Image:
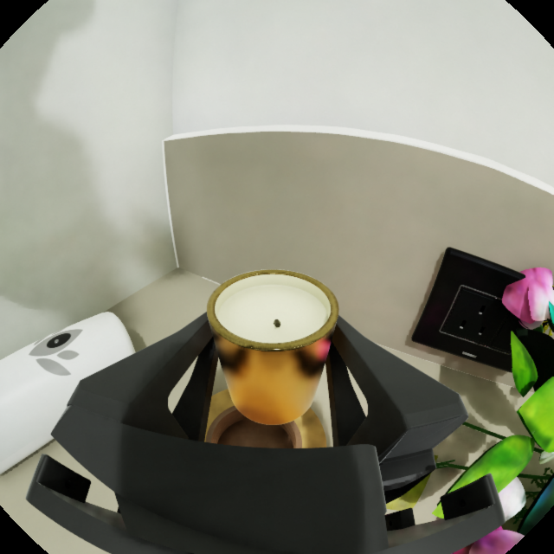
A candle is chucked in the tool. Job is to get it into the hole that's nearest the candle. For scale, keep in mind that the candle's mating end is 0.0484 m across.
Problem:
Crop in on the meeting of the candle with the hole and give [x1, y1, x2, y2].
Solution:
[160, 220, 460, 520]
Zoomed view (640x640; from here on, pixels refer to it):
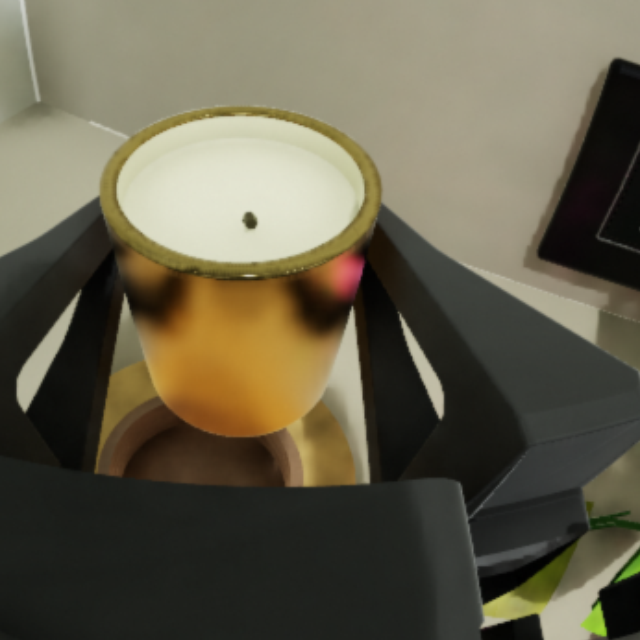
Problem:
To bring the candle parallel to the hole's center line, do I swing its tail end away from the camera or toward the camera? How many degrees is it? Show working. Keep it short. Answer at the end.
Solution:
If it were straight, the candle would be seen about 32° from end-on
It's seen about 33° from end-on
Its tail end leans 33 - 32 = 1° away from the camera, so its bottom points toward the camera
Answer: 1 degree toward
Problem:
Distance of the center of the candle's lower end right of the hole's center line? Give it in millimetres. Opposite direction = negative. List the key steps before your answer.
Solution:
Bottom at [240, 362], hole at [199, 472]
Gap along the axis ≈ 27.4 mm
Pushed straight in, it lands at [239, 408]
Its miss has a component of 43.1 px right
Scale that way ≈ 3.46 px/mm
Offset = 43.1 / 3.46 = 12.5 mm
Answer: 12.5
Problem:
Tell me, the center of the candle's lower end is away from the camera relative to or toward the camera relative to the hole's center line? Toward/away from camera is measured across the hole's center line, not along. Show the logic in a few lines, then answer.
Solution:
Bottom at [240, 362], hole at [199, 472]
Gap along the axis ≈ 27.4 mm
Pushed straight in, it lands at [239, 408]
Its miss has a component of 62.4 px away from the camera
Scale that way ≈ 2.97 px/mm
Offset = 62.4 / 2.97 = 21.0 mm
Answer: away
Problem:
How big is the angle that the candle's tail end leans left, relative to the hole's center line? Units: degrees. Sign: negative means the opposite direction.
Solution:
1
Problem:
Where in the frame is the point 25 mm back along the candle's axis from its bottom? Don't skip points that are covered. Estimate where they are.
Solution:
[240, 303]
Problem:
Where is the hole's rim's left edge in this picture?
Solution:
[109, 470]
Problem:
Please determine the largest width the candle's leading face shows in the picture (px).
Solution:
177
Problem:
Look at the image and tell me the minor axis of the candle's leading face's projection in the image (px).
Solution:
142
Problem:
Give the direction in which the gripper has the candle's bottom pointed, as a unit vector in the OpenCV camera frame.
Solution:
[-0.01, 0.86, 0.51]
